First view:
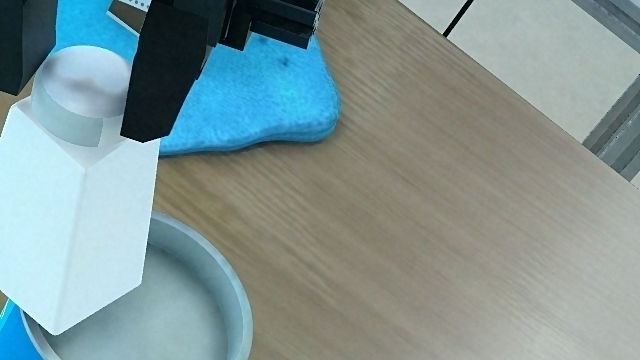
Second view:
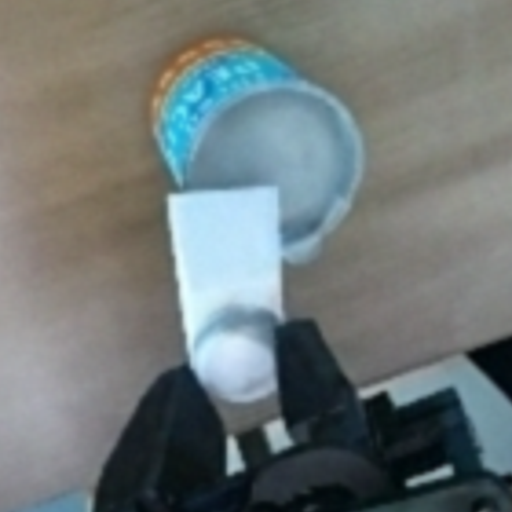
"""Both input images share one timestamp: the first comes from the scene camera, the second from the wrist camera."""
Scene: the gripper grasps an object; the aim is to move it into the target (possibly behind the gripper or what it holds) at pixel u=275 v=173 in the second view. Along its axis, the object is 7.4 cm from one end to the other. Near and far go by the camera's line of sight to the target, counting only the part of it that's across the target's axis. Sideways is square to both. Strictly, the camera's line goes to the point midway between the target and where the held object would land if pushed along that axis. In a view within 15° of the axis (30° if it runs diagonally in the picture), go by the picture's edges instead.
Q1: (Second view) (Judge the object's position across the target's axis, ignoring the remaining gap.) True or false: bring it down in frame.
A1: False
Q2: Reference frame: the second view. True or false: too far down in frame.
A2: True
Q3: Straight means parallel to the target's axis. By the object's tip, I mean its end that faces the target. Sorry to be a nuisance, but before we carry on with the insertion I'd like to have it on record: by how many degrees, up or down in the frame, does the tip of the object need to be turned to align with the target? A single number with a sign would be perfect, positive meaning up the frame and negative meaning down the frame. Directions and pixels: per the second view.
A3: -2°
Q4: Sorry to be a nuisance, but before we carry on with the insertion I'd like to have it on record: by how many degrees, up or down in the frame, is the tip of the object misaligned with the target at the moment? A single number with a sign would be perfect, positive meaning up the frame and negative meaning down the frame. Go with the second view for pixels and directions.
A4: +2°
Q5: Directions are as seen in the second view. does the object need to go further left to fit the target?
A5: no
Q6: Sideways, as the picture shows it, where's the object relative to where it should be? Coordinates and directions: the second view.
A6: Too far left
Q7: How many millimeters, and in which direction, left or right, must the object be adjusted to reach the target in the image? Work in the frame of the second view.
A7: 19.7 mm, right
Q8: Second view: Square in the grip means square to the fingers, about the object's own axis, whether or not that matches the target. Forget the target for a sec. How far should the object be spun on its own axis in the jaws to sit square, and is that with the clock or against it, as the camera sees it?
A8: 25 degrees against the clock
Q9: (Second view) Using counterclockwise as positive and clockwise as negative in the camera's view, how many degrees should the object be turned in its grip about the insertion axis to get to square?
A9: +25°
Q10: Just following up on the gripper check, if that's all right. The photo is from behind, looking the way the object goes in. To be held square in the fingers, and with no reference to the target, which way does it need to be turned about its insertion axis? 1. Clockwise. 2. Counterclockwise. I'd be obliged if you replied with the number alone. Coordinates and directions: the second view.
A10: 2
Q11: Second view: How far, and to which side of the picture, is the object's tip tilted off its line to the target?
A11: 9° to the right
